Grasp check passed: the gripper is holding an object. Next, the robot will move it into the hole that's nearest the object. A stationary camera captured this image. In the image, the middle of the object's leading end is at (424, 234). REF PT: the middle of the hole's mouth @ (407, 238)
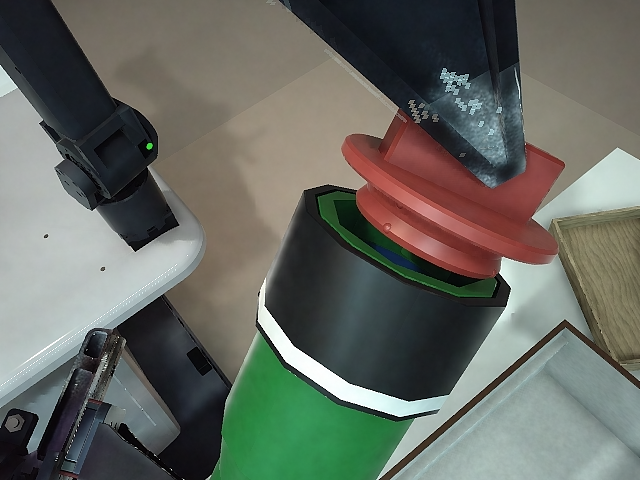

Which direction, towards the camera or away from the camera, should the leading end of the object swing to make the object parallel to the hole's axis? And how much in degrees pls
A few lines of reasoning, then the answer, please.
If it were straight, the object would be seen about 75° from end-on
It's seen about 75° from end-on
Its rear end leans 75 - 75 = 0°
So: 0°
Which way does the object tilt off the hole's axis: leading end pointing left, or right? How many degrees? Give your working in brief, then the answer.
Leading end at (424, 234)
10 mm back along its center line: (443, 200)
If it were straight, that would be at (443, 200)
The difference has a component of 1.1 px right
At about 4.05 px/mm, that's 1.1 / 4.05 = 0.3 mm
Its rear end leans asin(0.3 / 10) = 2° that way, so its leading end points left
So: left, 2°
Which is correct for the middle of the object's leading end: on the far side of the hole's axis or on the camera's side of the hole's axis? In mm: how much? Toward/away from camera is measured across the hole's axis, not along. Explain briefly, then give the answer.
Leading end at (424, 234), hole at (407, 238)
Gap along the axis ≈ 4.8 mm
Pushed straight in, it lands at (415, 249)
Its miss has a component of 6.0 px towards the camera
Scale that way ≈ 1.1 px/mm
Offset = 6.0 / 1.1 = 5.5 mm
So: camera's side, 5.5 mm
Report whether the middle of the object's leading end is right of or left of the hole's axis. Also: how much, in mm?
right, 3.2 mm
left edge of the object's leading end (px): (354, 195)
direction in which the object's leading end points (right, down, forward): [-0.42, 0.84, 0.35]
